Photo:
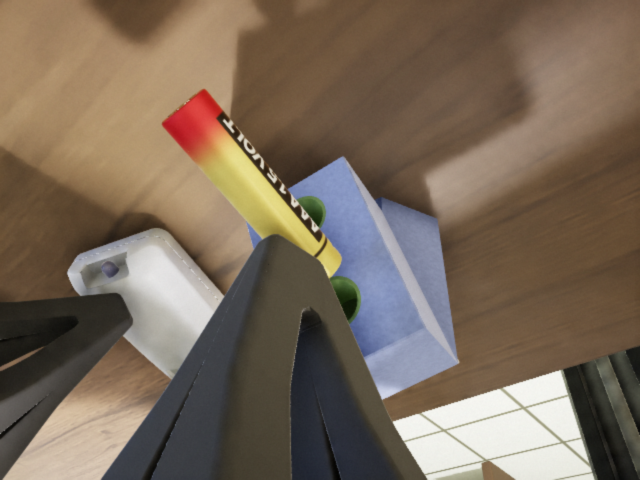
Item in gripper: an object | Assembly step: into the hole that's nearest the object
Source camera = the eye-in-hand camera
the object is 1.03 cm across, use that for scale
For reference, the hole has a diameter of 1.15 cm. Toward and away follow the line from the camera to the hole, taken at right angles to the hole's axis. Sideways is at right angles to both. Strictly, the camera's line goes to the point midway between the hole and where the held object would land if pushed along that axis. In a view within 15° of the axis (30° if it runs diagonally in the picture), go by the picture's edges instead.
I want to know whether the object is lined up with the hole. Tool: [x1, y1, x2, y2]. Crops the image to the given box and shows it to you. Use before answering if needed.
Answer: [180, 130, 400, 350]
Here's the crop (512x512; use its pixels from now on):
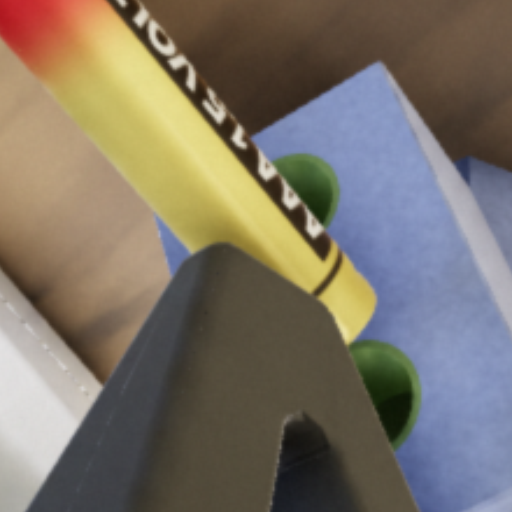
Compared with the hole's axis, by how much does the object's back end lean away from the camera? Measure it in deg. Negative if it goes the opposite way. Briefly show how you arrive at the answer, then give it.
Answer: If it were straight, the object would be seen about 35° from end-on
It's seen about 64° from end-on
Its back end leans 64 - 35 = 29° farther from the camera, so its leading end points closer to the camera
So: 29
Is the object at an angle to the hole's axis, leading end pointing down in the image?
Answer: Yes
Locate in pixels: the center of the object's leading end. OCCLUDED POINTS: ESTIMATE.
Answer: (338, 334)
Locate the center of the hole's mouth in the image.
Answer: (357, 403)
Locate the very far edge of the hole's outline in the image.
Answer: (320, 370)
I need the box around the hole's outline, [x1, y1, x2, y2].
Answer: [304, 347, 413, 460]
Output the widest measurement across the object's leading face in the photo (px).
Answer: 111 px
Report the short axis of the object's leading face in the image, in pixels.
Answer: 49 px
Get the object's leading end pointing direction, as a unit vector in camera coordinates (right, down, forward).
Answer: [0.59, 0.71, 0.39]
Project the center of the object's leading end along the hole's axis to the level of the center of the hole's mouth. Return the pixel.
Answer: (374, 366)
